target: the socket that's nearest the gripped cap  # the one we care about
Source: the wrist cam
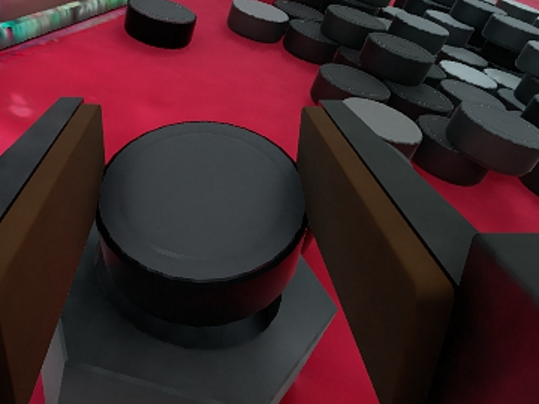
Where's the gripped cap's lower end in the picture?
(201, 240)
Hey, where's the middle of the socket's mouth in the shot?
(191, 264)
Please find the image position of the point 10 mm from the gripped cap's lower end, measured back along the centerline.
(202, 204)
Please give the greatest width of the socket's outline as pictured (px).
193 px
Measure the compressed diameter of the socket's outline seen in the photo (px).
140 px
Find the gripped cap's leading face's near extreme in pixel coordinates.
(176, 328)
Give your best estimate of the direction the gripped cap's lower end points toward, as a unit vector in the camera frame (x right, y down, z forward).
[-0.03, 0.71, 0.70]
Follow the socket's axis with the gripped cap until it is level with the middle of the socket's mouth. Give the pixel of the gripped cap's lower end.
(193, 263)
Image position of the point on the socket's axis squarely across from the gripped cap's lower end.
(199, 240)
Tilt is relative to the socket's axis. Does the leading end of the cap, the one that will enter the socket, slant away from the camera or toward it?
away
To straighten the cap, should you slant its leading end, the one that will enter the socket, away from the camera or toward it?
toward
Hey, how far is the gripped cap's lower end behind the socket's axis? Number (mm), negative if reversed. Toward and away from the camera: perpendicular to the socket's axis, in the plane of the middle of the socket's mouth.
0
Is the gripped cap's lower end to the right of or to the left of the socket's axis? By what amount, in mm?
0 mm
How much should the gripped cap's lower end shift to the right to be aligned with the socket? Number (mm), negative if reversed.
0
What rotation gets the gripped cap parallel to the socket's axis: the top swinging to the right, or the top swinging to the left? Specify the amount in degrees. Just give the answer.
right, 10°
